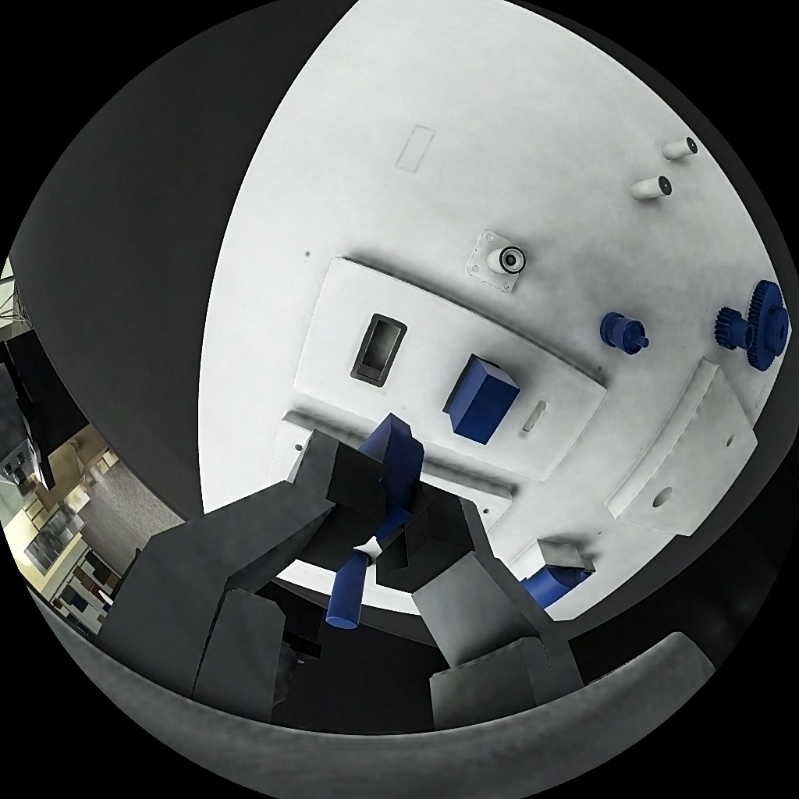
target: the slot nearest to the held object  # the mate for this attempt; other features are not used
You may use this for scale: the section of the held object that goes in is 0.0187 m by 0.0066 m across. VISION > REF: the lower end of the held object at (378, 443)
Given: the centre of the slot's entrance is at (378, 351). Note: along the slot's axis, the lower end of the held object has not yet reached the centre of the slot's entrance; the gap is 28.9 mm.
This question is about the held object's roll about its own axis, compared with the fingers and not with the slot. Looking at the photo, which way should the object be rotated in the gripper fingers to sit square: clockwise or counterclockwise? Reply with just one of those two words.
counterclockwise
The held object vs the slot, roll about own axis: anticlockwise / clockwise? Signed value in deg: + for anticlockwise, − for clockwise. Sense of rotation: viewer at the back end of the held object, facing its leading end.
-16.9
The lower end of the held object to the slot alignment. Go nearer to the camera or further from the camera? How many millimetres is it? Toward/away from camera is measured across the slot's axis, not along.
nearer, 16 mm
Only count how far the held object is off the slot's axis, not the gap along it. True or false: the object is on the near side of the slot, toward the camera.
False
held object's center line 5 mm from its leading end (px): (378, 454)
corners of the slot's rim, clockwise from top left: (377, 318), (401, 328), (379, 382), (356, 373)
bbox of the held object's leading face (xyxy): [348, 412, 410, 471]
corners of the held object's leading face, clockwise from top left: (390, 412), (410, 426), (368, 471), (348, 459)
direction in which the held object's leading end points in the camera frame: [-0.06, -0.41, 0.91]
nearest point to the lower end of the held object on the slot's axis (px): (364, 383)
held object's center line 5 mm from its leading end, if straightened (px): (376, 454)
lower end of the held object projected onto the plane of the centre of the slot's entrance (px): (387, 398)
